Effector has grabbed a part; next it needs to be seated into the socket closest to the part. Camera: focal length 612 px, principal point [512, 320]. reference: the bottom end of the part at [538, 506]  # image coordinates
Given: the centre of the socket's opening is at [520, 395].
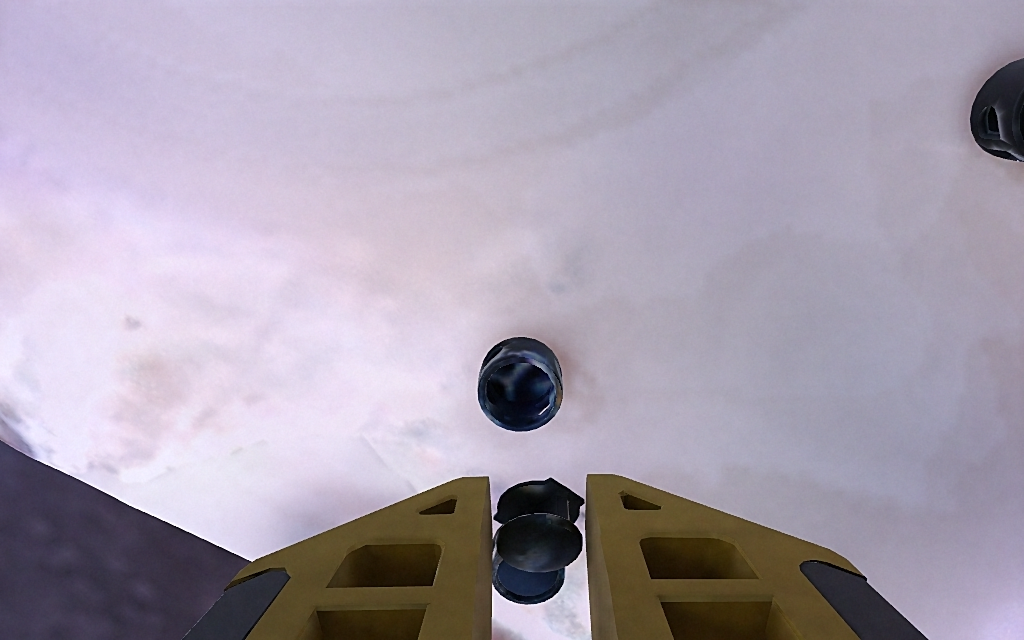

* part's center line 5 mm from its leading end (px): [539, 533]
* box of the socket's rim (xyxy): [484, 363, 555, 426]
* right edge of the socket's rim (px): [555, 396]
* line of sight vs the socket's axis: 27.6°
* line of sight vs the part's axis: 52.7°
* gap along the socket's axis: 22 mm
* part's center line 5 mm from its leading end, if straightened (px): [538, 527]
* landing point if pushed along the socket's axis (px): [537, 434]

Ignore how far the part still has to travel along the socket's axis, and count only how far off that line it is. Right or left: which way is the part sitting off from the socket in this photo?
right

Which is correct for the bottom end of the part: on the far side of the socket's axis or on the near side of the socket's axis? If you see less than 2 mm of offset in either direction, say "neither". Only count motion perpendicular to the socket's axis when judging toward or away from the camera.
far side

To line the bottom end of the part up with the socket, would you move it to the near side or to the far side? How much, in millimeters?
near side, 8 mm

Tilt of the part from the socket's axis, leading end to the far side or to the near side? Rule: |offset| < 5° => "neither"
near side

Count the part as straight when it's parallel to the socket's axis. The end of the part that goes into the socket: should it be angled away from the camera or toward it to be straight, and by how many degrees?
Away from the camera, 15.3°
